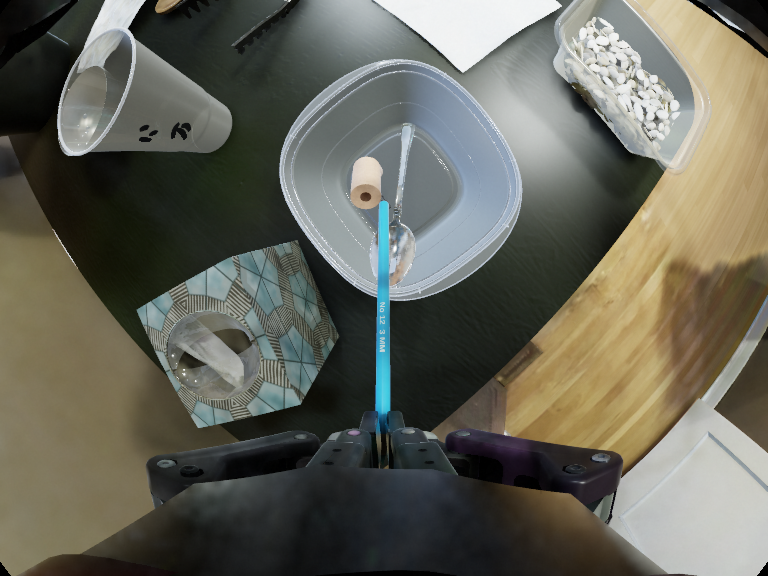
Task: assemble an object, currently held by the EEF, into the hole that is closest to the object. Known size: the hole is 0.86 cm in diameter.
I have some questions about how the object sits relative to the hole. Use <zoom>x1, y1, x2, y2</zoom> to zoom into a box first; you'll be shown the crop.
<zoom>330, 160, 430, 260</zoom>
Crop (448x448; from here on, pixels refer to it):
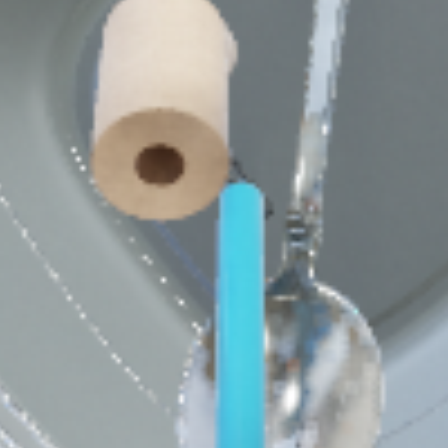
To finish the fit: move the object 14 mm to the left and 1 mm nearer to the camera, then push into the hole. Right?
No. Swing the object's back end 5 degrees nearer to the camera, pivoting on its leading end. Then make that move, and guide it straight in.
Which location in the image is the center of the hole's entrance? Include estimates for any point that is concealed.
(160,165)
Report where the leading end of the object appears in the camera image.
(241,196)
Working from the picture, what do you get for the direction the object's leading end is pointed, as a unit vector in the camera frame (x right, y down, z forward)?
[0.00, -0.82, 0.57]
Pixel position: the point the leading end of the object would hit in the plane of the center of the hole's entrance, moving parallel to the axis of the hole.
(240,169)
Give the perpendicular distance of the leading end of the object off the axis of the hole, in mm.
14 mm
